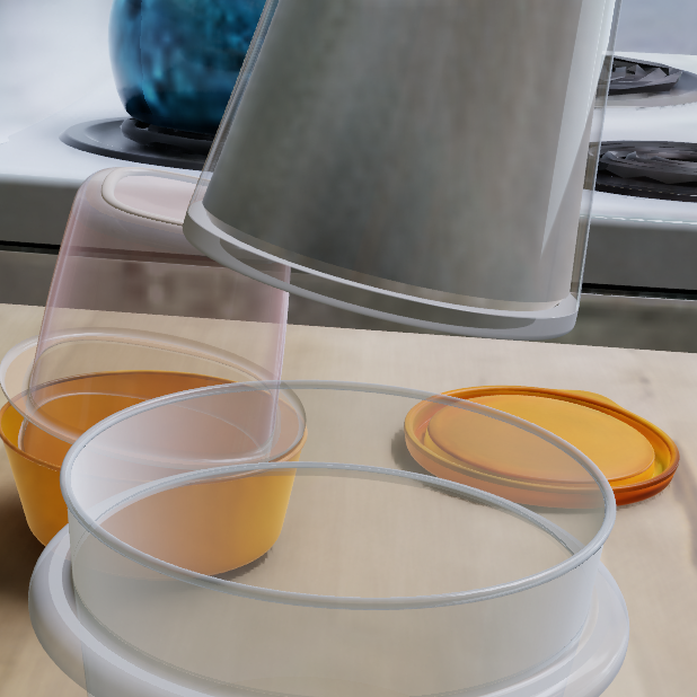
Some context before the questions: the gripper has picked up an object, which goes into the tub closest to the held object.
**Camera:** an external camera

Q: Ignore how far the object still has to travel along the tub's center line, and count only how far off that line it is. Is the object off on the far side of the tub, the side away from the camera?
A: Yes
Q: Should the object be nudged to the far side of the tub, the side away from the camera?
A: No
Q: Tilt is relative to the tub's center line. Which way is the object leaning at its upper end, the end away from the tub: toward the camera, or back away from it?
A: Back away from it
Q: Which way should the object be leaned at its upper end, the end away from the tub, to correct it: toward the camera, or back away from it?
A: Toward the camera
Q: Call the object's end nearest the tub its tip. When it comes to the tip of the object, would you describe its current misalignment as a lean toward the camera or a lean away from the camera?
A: Toward
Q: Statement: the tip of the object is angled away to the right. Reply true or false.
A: false
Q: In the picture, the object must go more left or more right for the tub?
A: More left
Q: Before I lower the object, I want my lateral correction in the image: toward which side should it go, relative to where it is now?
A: The left.
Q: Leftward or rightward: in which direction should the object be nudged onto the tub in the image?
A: Leftward
